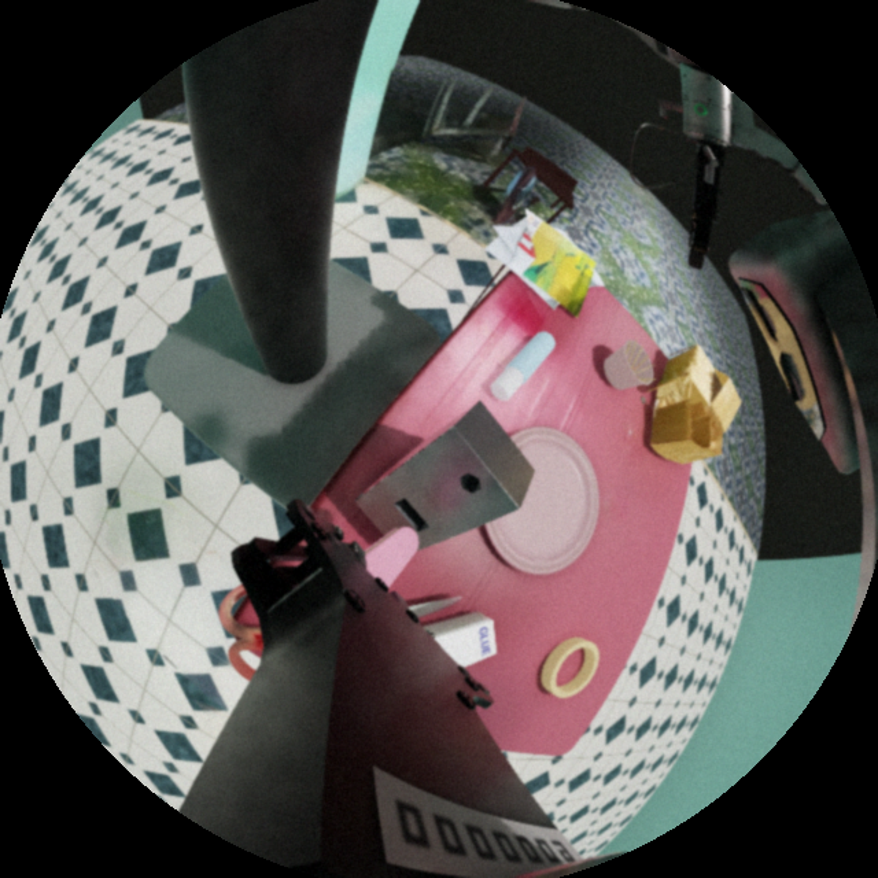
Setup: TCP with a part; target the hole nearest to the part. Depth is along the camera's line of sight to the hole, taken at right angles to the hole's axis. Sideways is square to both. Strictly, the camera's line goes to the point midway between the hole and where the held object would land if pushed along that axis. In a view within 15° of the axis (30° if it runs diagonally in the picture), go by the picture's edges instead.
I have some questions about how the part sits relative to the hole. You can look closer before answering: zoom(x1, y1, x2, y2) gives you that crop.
zoom(330, 460, 470, 600)
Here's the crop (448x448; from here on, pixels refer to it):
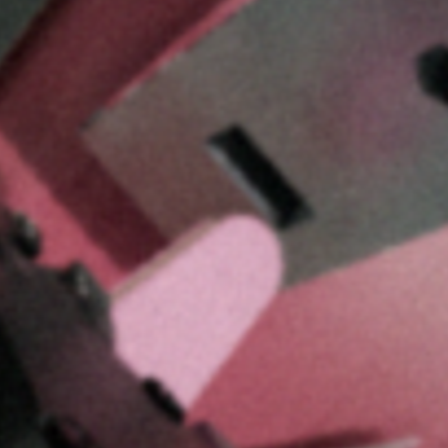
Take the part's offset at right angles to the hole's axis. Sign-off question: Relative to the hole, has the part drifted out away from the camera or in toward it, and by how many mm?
In toward the camera, 4.7 mm
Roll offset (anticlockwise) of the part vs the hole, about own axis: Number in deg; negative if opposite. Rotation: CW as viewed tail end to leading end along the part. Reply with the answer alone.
-9
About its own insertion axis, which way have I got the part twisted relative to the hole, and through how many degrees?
Clockwise, through 9 degrees.
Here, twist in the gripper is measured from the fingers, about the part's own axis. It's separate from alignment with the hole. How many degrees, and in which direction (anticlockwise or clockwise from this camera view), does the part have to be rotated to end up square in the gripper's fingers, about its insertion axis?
10°, anticlockwise
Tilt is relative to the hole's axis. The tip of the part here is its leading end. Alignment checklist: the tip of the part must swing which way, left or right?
left
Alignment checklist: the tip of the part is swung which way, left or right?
right
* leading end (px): (258, 237)
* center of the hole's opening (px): (258, 179)
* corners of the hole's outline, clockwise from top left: (201, 143), (236, 122), (318, 215), (280, 232)
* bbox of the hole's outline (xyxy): [201, 122, 318, 232]
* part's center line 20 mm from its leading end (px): (192, 302)
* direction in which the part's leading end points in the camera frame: [0.50, -0.36, 0.78]
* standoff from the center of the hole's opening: 14.6 mm
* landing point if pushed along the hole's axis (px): (296, 190)
